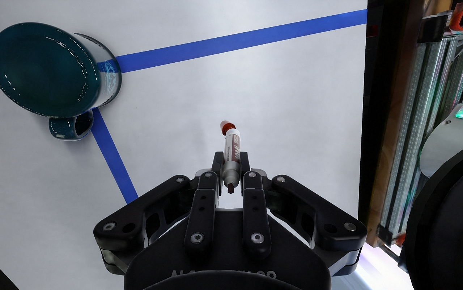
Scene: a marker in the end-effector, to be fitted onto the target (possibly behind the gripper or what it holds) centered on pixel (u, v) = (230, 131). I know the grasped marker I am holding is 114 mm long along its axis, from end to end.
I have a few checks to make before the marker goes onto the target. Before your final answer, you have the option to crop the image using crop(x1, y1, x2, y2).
crop(170, 90, 270, 190)
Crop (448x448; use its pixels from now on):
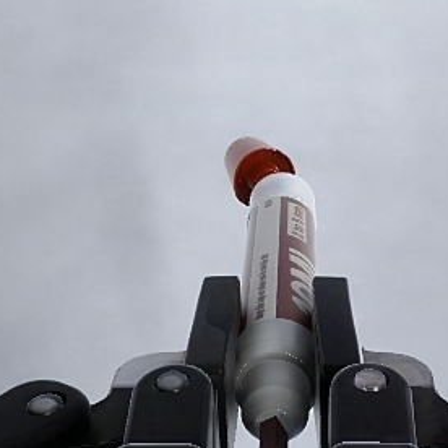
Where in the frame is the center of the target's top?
[269, 184]
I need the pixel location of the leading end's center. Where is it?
[282, 202]
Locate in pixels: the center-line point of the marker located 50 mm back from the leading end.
[279, 285]
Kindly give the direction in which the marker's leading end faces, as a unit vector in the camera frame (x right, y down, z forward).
[0.02, -0.41, 0.91]
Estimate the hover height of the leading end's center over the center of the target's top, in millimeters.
9 mm
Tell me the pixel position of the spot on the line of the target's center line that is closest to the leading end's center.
[278, 193]
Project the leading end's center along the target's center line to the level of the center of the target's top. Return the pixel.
[274, 193]
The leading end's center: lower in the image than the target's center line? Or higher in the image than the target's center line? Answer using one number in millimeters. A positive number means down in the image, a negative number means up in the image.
3
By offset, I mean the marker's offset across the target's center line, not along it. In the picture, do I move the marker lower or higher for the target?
Move it higher in the picture.
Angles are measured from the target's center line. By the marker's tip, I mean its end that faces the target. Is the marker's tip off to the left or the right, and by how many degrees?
The right, 15.6°
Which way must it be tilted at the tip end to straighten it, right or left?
left
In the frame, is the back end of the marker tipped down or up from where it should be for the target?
down
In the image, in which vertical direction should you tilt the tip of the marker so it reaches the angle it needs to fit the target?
Down
